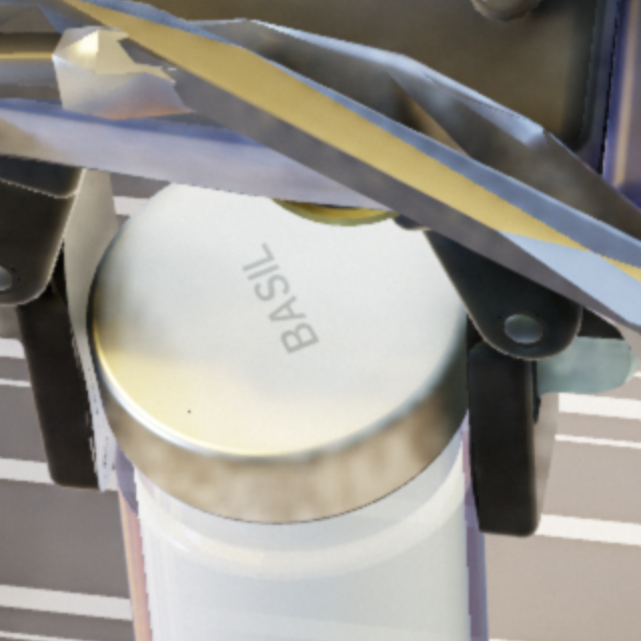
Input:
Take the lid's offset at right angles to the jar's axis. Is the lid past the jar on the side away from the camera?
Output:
No
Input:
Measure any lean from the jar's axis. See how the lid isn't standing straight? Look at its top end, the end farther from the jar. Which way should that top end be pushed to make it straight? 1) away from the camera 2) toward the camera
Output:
1
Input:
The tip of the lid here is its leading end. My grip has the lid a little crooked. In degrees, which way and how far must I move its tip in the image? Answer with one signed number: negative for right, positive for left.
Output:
3°
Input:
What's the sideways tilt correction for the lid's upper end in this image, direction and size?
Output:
Right, 3°
